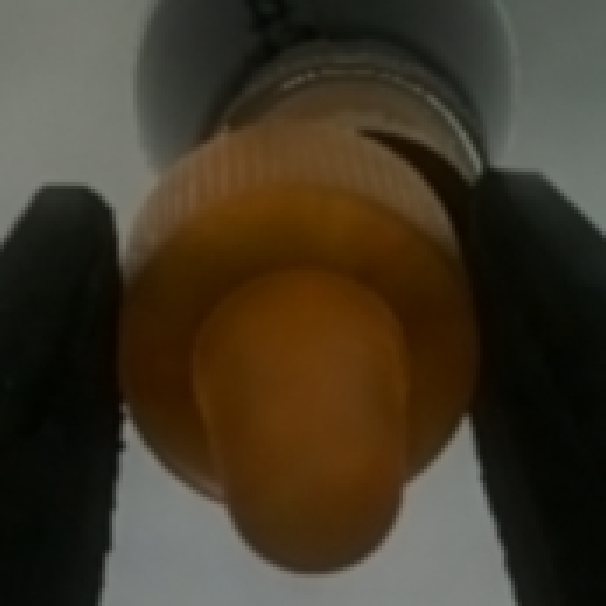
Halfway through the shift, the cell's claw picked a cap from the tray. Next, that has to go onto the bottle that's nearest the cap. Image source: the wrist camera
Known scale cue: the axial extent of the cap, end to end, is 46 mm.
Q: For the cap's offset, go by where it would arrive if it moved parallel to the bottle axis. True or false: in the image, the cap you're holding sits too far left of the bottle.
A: True

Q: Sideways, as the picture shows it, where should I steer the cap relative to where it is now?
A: Further right

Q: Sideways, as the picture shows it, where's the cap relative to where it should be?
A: Too far left
